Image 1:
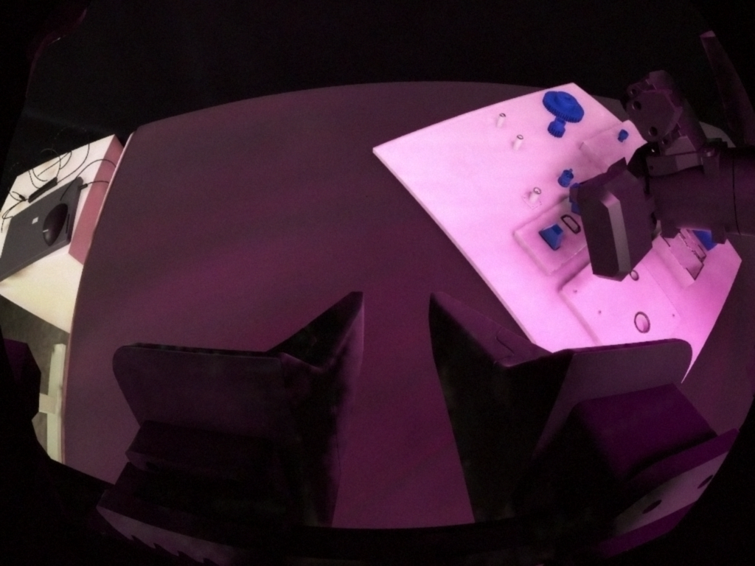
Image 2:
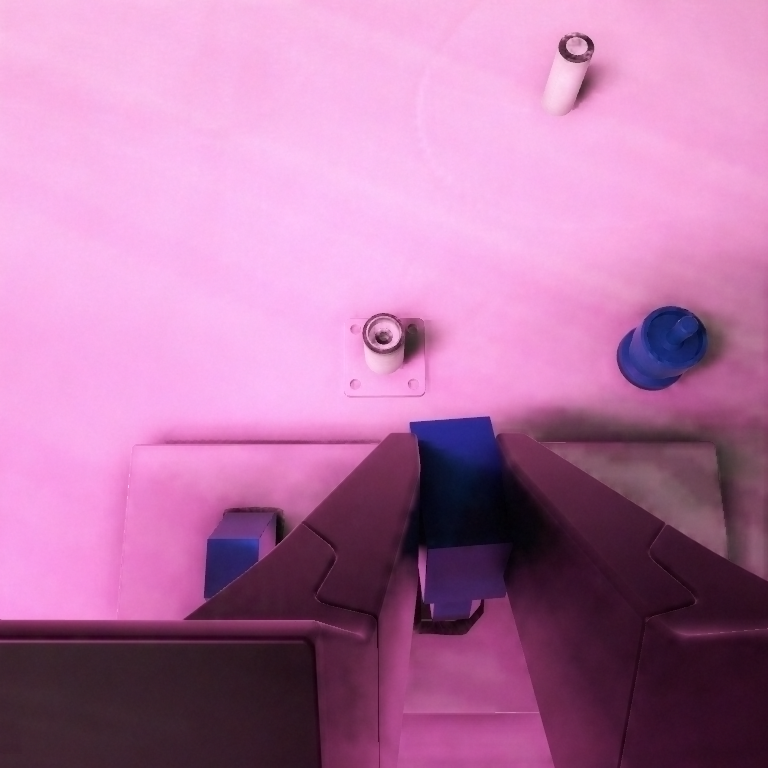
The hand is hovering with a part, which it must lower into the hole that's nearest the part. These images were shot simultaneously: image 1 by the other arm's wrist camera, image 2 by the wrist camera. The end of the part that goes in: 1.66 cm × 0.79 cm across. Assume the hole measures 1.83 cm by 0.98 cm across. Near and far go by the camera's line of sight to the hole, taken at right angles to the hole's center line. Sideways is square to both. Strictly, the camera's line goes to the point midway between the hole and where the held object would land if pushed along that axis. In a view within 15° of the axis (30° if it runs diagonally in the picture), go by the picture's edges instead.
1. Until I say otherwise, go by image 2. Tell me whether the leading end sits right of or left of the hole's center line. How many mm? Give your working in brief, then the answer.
Leading end at [449, 571], hole at [446, 570]
Gap along the axis ≈ 18.7 mm
Pushed straight in, it lands at [441, 573]
Its miss has a component of 4.3 px left
Scale that way ≈ 5.29 px/mm
Offset = 4.3 / 5.29 = 0.8 mm
=> Left, 0.8 mm

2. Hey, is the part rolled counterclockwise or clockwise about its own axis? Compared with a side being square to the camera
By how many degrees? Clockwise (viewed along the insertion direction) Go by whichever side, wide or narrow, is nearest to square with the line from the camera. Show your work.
Across its leading end, its midline runs from [425, 573] to [473, 569]
Square to the camera, that would run from [425, 567] to [473, 575]
So it's rolled about 15° counterclockwise
=> Counterclockwise, 15 degrees

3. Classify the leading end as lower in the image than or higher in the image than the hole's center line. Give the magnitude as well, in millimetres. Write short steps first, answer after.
Leading end at [449, 571], hole at [446, 570]
Gap along the axis ≈ 18.7 mm
Pushed straight in, it lands at [441, 573]
Its miss has a component of 2.2 px down in the image
Scale that way ≈ 5.46 px/mm
Offset = 2.2 / 5.46 = 0.4 mm
=> Lower, 0.4 mm

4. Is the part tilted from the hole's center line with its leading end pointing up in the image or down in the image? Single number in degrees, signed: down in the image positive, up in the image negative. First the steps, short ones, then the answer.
Leading end at [449, 571]
20 mm back along its center line: [457, 504]
If it were straight, that would be at [460, 568]
The difference has a component of 65.6 px up in the image
At about 7.22 px/mm, that's 65.6 / 7.22 = 9.1 mm
Its back end leans asin(9.1 / 20) = 27° that way, so its leading end points down in the image
=> 27

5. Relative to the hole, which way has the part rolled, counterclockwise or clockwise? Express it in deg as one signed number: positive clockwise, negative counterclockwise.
-5

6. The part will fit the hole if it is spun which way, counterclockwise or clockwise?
clockwise
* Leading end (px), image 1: [580, 213]
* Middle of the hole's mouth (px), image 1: [571, 223]
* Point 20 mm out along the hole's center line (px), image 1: [580, 211]
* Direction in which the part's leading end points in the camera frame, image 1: [0.23, 0.73, 0.64]
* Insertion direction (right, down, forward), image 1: [-0.01, 0.43, 0.90]
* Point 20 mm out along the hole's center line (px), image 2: [455, 568]
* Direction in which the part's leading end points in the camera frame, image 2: [0.01, 0.67, 0.74]
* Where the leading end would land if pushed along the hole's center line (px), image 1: [571, 224]
